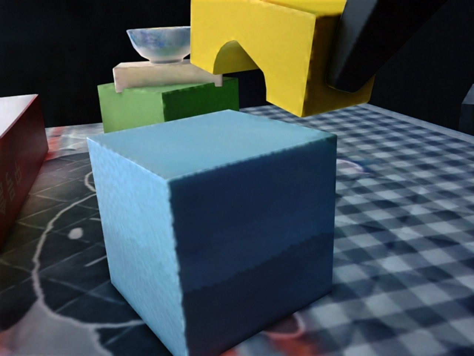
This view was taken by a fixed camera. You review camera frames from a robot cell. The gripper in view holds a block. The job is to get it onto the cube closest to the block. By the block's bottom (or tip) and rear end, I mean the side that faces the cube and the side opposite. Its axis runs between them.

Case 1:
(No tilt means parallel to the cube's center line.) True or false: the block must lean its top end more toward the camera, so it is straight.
False
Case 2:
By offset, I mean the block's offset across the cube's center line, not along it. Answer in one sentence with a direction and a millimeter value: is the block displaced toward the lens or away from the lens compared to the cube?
It is displaced 8.0 mm away from the lens.
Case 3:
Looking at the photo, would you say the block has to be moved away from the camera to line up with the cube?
No
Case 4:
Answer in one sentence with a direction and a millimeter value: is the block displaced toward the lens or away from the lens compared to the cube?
It is displaced 8.0 mm away from the lens.
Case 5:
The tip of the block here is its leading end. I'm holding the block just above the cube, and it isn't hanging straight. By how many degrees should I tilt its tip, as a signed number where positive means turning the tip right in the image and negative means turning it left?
6°
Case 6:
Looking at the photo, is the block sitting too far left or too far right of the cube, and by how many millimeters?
Too far right, 22.5 mm
